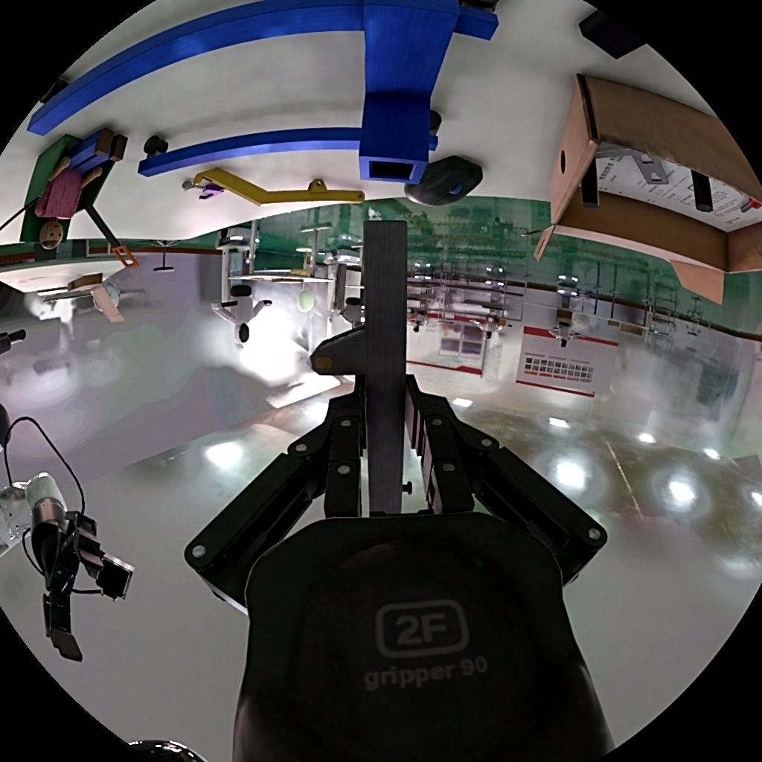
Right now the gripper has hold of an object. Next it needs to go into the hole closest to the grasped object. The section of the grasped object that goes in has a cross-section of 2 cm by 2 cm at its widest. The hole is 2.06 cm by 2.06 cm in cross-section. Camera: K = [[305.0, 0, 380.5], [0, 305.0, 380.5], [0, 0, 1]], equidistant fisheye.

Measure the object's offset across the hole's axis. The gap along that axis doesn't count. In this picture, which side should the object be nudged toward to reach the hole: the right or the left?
It should be nudged toward the right.

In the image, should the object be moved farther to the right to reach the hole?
Yes

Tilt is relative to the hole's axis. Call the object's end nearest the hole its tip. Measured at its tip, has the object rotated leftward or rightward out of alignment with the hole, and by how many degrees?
Leftward, 4°

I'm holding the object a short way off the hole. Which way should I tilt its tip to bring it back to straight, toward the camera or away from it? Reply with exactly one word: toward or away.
away

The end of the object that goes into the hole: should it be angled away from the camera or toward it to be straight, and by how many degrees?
Away from the camera, 3°

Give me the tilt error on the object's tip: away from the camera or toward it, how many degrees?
Toward the camera, 3°
